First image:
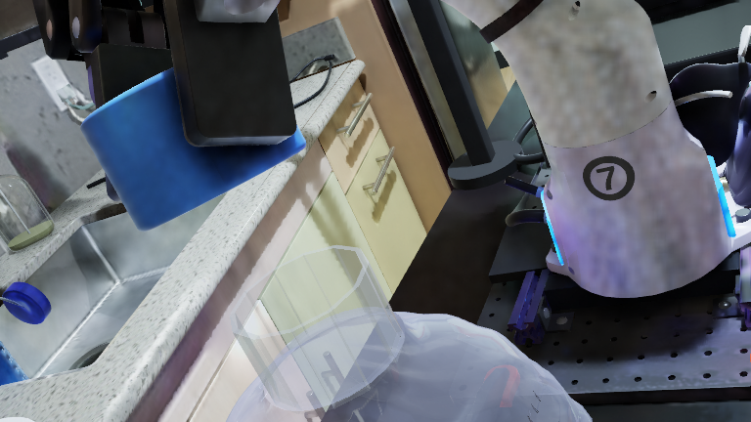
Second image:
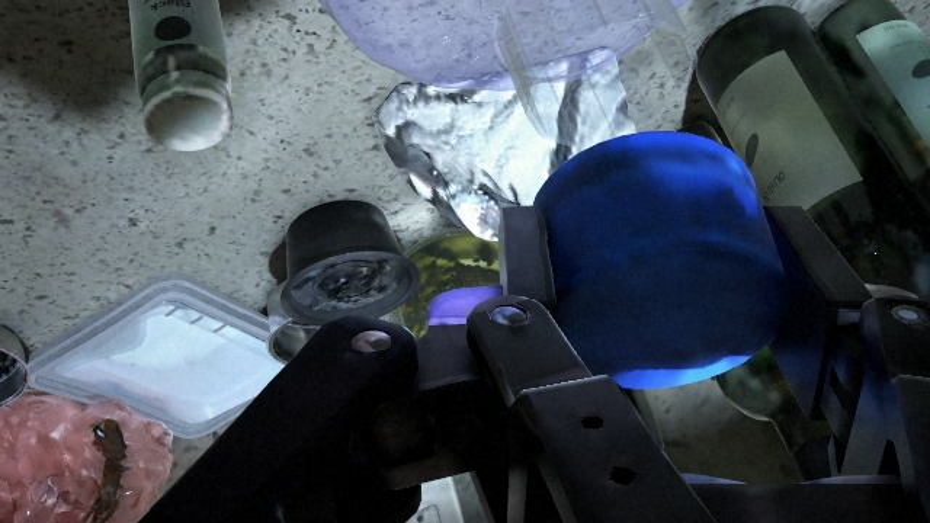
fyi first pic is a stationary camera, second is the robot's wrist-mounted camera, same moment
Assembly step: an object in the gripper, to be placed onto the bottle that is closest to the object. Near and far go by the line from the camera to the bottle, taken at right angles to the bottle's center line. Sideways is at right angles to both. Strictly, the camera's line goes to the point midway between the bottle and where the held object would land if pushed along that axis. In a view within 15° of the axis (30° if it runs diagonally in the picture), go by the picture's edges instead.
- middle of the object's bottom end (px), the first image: x=226, y=189
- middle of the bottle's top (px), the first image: x=297, y=289
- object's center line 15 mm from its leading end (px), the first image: x=193, y=130
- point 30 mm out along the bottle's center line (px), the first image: x=240, y=181
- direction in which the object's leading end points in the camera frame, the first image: [0.46, 0.88, 0.15]
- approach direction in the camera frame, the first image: [0.39, 0.84, 0.39]
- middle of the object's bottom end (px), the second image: x=639, y=209
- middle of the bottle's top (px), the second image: x=611, y=88
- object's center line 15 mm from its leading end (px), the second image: x=653, y=273
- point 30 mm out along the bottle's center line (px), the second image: x=666, y=205
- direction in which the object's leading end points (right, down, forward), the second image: [-0.04, -0.78, 0.63]
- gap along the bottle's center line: 29 mm
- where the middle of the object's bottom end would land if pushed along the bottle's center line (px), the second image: x=589, y=97
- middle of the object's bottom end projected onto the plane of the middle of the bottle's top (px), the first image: x=282, y=291

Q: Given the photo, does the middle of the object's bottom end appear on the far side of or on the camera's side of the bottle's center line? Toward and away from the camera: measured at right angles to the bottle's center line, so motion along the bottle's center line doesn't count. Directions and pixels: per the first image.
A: far side

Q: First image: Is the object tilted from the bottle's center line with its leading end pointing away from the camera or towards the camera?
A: towards

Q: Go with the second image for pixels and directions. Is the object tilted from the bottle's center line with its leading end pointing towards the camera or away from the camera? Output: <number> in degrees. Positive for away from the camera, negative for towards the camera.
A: 11

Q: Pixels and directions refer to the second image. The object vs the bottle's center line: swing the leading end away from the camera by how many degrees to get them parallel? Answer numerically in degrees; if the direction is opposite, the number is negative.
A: -11
